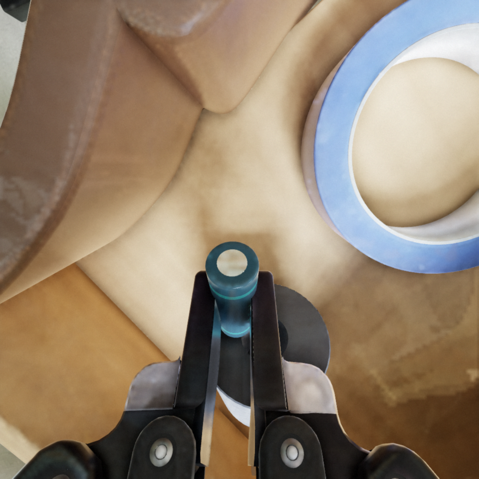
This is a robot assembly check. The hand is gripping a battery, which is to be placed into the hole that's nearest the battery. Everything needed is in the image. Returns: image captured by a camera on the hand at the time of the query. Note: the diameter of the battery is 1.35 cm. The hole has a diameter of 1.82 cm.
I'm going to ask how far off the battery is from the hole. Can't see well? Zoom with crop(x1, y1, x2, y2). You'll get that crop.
crop(190, 200, 370, 380)
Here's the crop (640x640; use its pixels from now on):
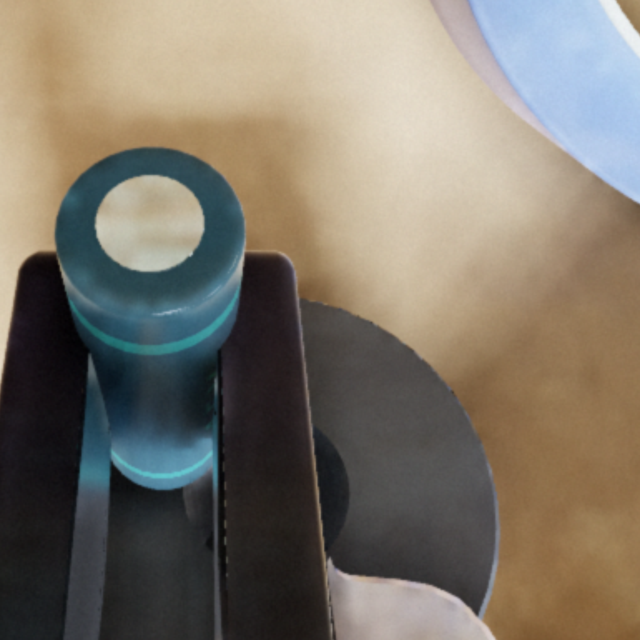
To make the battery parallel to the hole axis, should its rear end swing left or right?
Left
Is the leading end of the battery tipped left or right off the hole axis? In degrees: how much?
Left, 3°
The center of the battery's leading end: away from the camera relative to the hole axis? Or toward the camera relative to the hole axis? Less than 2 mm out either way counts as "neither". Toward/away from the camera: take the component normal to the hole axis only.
Away
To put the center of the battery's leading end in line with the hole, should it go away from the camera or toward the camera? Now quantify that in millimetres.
Toward, 6.9 mm
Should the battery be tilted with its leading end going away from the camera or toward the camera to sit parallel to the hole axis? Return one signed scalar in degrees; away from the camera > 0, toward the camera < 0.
-8
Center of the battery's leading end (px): (164, 431)
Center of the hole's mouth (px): (265, 486)
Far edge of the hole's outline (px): (255, 409)
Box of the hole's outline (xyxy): [183, 409, 349, 573]
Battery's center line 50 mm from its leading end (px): (149, 224)
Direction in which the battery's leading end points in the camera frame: [0.01, 0.54, 0.84]
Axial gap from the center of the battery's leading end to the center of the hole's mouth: 1.5 mm
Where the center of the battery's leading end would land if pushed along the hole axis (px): (165, 437)
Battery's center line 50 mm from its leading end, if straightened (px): (110, 144)
